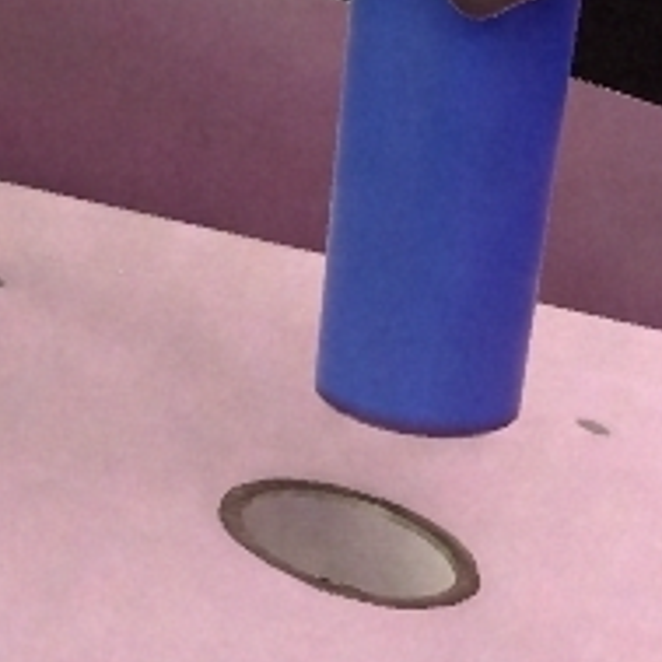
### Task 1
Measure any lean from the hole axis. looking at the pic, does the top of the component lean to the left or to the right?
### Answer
left
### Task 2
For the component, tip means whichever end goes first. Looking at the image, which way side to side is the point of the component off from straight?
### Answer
Right
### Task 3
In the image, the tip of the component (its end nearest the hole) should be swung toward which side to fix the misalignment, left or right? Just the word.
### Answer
left
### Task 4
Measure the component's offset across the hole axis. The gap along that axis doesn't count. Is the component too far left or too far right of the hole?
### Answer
right
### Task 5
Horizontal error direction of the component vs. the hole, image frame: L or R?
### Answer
R
